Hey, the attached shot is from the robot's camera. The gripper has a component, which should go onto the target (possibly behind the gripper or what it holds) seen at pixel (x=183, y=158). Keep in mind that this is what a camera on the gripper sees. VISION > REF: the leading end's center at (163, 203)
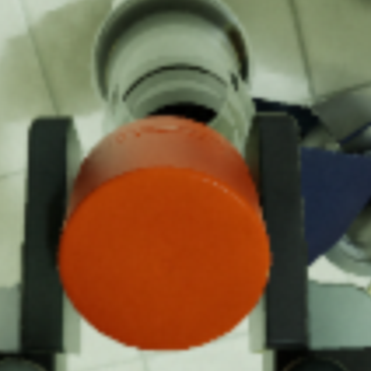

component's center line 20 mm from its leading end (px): (163, 259)
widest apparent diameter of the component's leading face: 182 px
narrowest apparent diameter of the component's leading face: 164 px
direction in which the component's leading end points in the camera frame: [0.03, -0.46, 0.89]
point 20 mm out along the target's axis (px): (189, 202)
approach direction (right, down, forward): [0.02, -0.43, 0.90]
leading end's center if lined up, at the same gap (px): (185, 173)
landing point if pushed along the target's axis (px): (163, 186)
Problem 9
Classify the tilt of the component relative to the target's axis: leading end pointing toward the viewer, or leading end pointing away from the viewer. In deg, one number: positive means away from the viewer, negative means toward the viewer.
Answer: -2
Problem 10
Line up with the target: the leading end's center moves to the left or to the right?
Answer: right
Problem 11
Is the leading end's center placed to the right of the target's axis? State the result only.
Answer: no
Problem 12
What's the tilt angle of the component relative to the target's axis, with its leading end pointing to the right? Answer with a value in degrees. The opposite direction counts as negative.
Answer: 1
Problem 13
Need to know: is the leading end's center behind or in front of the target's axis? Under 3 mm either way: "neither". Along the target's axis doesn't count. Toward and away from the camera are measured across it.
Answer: behind
